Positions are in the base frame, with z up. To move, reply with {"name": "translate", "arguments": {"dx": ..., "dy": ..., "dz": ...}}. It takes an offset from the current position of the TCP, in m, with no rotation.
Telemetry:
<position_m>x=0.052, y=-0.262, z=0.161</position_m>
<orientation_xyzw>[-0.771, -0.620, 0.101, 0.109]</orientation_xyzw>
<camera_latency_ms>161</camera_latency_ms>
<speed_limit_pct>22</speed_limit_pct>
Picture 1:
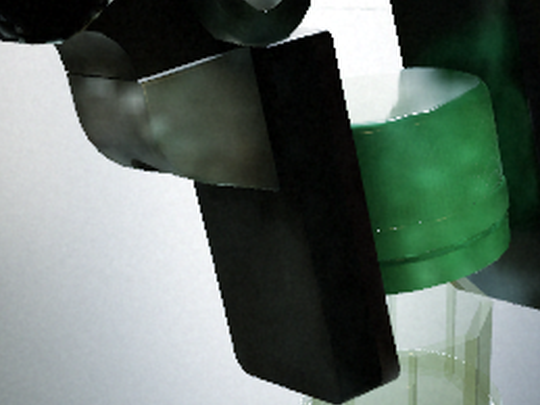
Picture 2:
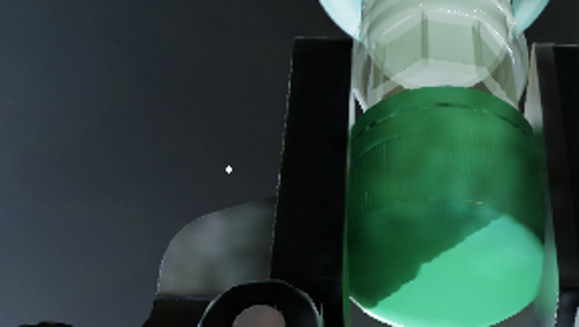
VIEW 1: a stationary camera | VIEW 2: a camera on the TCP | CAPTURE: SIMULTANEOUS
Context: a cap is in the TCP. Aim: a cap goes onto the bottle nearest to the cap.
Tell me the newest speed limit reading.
22%
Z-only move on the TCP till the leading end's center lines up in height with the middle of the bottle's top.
{"name": "translate", "arguments": {"dx": 0.000, "dy": 0.000, "dz": -0.006}}
